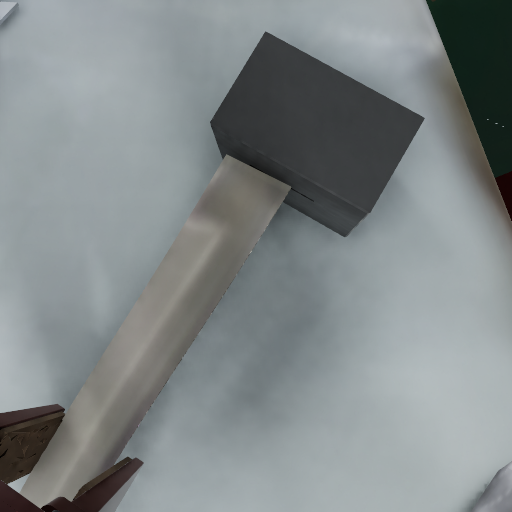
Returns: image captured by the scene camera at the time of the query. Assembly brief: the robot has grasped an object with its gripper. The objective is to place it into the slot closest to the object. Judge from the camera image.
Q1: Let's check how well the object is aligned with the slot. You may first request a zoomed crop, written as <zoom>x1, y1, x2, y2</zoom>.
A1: <zoom>100, 80, 390, 370</zoom>
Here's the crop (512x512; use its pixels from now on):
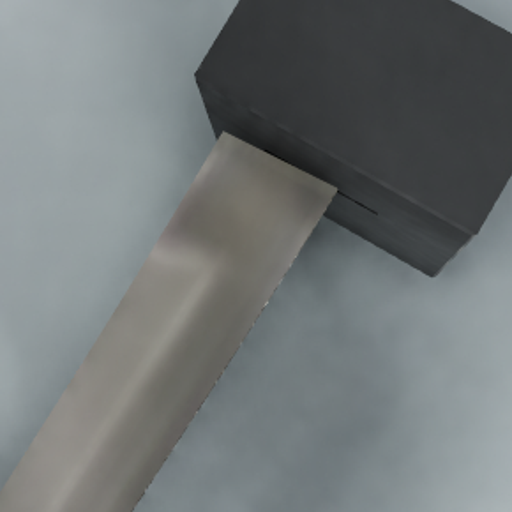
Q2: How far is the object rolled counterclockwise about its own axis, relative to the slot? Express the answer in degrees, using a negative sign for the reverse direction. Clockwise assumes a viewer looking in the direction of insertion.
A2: 4
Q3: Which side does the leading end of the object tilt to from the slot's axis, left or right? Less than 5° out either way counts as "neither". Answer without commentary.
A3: neither
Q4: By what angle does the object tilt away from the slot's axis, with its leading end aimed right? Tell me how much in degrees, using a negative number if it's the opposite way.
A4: 0
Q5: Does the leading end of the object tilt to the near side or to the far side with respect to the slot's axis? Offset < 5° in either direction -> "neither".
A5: neither
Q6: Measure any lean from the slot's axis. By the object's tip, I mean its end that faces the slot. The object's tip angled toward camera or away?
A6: toward
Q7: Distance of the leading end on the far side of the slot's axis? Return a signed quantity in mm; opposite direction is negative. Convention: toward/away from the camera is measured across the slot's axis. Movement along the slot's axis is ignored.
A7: -1.9
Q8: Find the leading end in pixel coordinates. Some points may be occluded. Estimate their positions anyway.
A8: [281, 157]
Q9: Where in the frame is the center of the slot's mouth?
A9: [320, 181]
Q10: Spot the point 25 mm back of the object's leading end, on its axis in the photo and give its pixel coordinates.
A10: [213, 270]
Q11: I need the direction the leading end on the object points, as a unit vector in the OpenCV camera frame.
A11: [0.51, -0.86, 0.03]
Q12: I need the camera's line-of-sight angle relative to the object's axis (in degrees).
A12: 80
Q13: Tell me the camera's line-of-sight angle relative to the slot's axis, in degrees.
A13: 78
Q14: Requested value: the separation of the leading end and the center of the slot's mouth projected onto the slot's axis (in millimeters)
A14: 0.3
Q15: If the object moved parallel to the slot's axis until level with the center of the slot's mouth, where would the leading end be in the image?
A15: [282, 156]
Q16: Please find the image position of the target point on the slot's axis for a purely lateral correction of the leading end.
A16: [319, 182]
